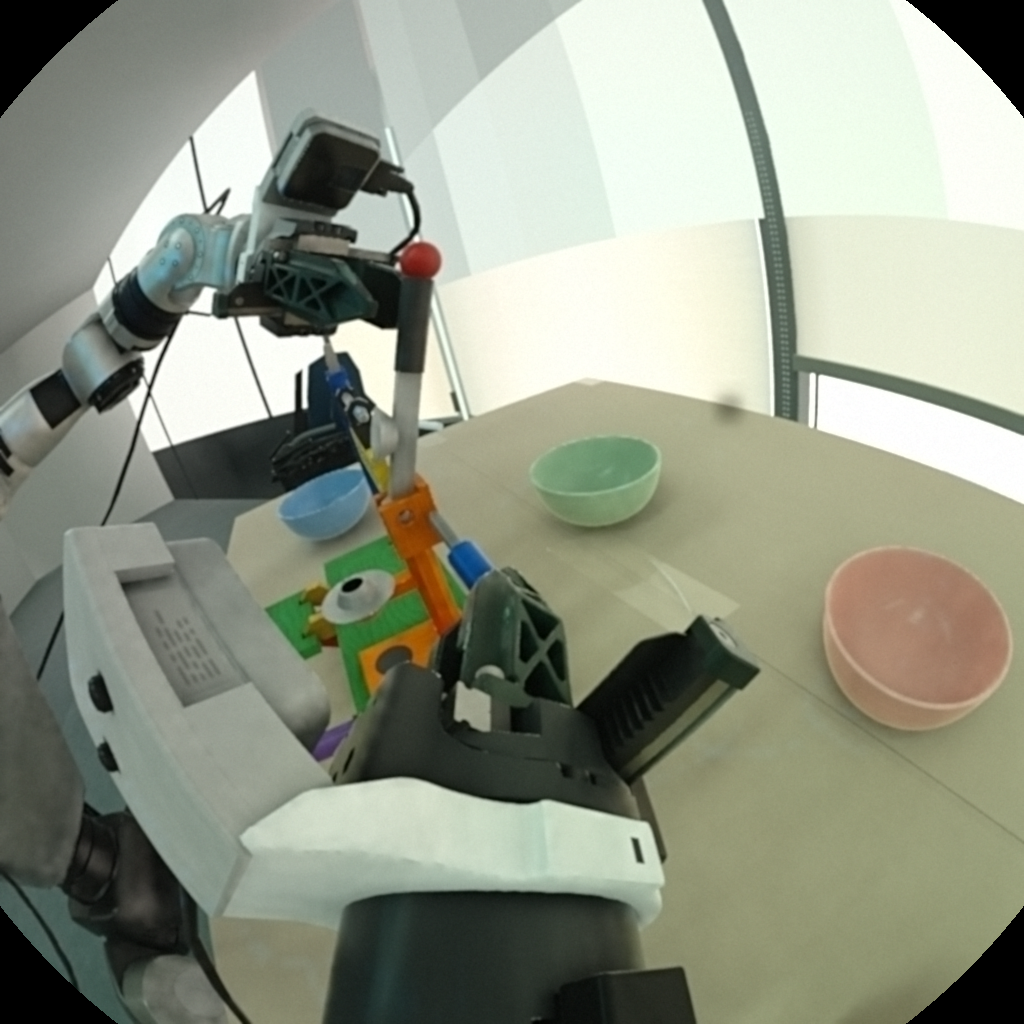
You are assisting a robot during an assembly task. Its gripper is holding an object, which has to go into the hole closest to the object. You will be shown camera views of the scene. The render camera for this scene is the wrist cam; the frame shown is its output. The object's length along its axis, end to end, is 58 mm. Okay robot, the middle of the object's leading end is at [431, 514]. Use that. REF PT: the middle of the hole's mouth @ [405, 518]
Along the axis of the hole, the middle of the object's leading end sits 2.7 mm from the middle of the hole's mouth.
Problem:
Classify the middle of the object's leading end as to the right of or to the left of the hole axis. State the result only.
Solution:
Right

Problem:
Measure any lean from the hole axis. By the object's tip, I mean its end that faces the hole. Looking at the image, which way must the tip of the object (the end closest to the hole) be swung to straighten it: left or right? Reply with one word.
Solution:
right

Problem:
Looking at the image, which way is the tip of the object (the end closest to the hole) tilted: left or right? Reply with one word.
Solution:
left

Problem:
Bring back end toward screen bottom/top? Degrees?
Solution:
Toward screen top, 19°

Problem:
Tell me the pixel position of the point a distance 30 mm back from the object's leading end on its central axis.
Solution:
[468, 562]

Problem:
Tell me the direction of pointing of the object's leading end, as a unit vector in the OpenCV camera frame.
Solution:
[-0.56, -0.60, 0.56]

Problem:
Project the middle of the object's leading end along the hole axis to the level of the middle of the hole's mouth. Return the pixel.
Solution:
[430, 511]

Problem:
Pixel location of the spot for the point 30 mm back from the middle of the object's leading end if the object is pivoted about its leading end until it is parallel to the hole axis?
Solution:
[456, 544]

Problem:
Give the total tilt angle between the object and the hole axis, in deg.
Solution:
21°

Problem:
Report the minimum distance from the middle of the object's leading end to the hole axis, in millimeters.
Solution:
10.9 mm
